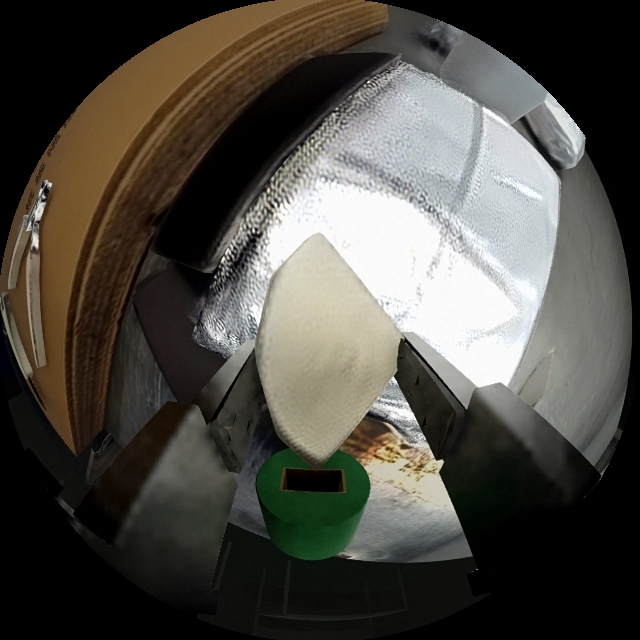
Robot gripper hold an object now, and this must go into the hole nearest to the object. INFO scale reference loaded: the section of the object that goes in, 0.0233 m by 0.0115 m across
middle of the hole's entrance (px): (313, 480)
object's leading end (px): (312, 460)
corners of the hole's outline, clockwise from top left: (285, 468), (341, 470), (343, 491), (282, 489)
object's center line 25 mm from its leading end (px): (314, 408)
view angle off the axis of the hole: 38°
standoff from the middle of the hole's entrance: 13.4 mm
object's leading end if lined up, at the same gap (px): (314, 459)
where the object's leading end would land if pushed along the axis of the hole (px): (312, 480)
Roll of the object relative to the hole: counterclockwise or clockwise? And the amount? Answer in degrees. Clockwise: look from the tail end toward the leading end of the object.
18° counterclockwise
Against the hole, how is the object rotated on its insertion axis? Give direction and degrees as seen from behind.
Anticlockwise 18°
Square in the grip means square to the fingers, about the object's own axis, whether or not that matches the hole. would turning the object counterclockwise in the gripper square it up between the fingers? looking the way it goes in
no
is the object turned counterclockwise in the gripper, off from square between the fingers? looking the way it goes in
yes
